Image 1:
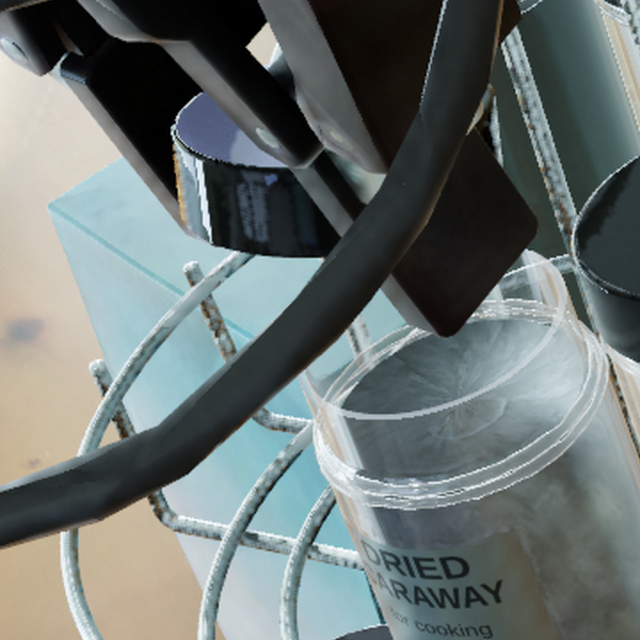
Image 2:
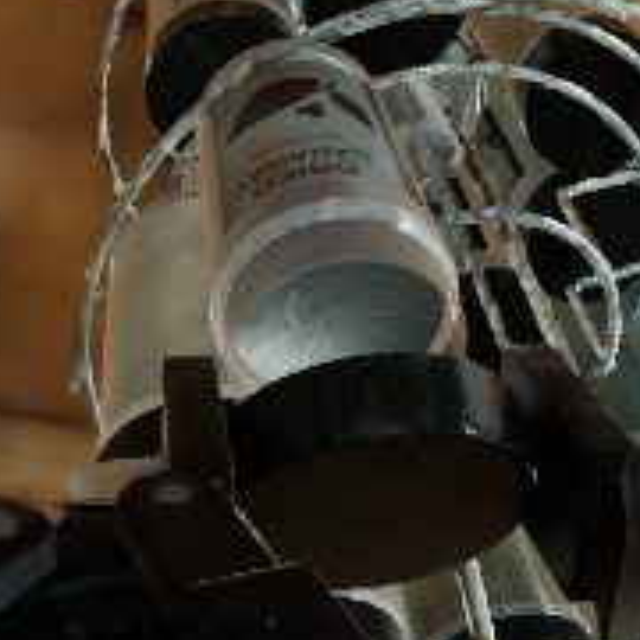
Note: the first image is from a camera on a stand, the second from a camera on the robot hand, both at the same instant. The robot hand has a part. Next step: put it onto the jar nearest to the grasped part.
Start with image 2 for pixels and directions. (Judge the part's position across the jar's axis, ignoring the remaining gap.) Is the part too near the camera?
Yes

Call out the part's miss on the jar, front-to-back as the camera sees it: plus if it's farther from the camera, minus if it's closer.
-7.2 mm

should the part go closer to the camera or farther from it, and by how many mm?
farther from the camera, 7.2 mm

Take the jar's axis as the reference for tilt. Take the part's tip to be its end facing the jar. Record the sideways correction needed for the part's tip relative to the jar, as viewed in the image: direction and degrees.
Left, 3°

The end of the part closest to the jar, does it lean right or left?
It leans right.

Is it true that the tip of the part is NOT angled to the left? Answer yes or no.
yes

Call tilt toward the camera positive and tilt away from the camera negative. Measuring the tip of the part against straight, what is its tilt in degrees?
+16°

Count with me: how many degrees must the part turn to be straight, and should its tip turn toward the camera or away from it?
16 degrees, away from the camera.

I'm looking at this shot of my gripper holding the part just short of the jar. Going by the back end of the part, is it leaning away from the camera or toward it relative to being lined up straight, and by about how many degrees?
Away from the camera, 16°
